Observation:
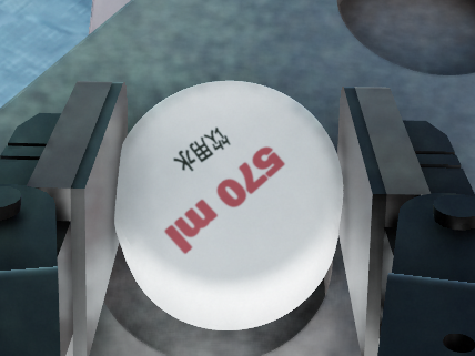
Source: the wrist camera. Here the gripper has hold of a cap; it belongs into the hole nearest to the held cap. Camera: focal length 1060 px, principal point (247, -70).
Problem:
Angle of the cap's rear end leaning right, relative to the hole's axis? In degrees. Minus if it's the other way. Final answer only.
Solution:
-5
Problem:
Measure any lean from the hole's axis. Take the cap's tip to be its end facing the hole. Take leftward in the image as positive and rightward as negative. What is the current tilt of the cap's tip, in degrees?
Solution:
-5°
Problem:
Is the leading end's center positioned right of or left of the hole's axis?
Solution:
Right
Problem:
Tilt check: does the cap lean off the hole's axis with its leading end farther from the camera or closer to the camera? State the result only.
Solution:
Farther
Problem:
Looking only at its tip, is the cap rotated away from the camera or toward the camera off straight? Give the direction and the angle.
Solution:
Away from the camera, 13°
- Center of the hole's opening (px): (213, 249)
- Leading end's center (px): (230, 224)
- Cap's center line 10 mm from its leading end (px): (227, 199)
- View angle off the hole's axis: 32°
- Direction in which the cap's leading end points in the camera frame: [0.03, 0.58, 0.81]
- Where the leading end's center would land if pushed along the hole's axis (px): (228, 245)
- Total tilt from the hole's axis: 14°
